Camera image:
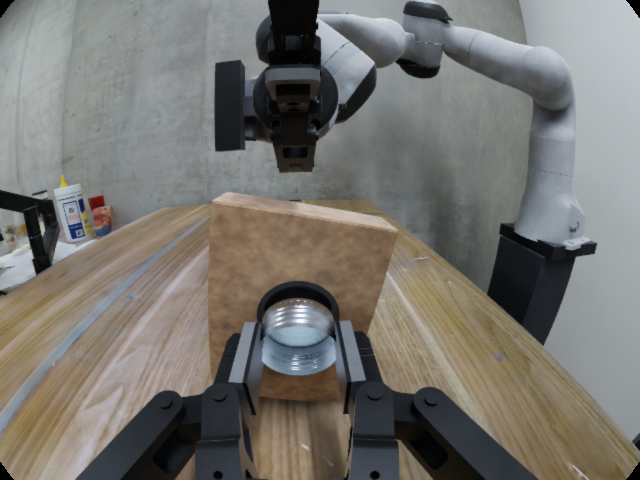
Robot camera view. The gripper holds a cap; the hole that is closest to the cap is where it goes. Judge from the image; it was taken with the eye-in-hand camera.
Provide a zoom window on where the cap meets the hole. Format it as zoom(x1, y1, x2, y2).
zoom(220, 260, 340, 380)
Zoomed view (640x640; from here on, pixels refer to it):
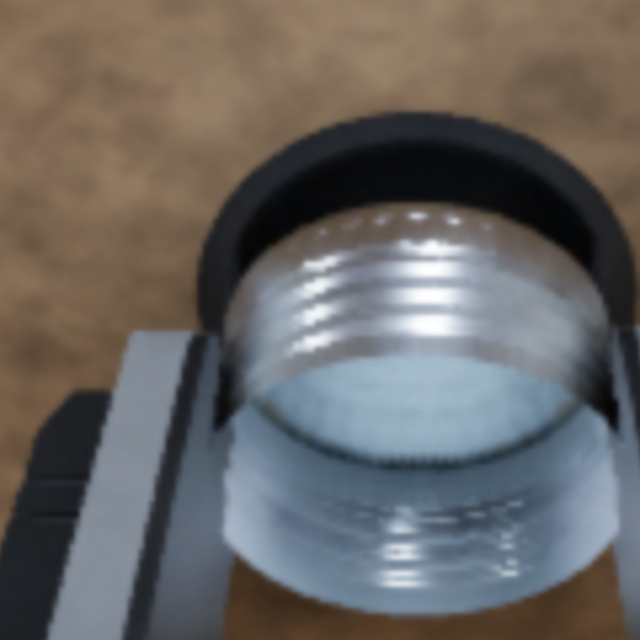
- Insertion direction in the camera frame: [-0.08, -0.31, 0.95]
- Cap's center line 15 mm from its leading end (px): (418, 467)
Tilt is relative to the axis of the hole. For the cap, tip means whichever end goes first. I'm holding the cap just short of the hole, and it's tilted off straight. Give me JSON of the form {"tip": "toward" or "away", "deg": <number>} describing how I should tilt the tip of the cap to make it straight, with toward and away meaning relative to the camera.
{"tip": "away", "deg": 9.6}
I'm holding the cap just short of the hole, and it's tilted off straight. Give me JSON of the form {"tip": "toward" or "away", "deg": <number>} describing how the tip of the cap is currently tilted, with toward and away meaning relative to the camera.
{"tip": "toward", "deg": 9.6}
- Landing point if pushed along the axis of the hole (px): (416, 308)
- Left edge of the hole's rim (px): (225, 307)
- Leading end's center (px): (417, 342)
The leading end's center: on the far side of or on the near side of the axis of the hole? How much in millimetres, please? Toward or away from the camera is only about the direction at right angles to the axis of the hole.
Far side, 0.1 mm
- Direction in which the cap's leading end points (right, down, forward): [-0.06, -0.46, 0.88]
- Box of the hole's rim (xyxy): [225, 140, 608, 452]
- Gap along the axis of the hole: 5.5 mm
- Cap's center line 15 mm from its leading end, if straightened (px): (419, 447)
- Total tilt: 9.6 deg
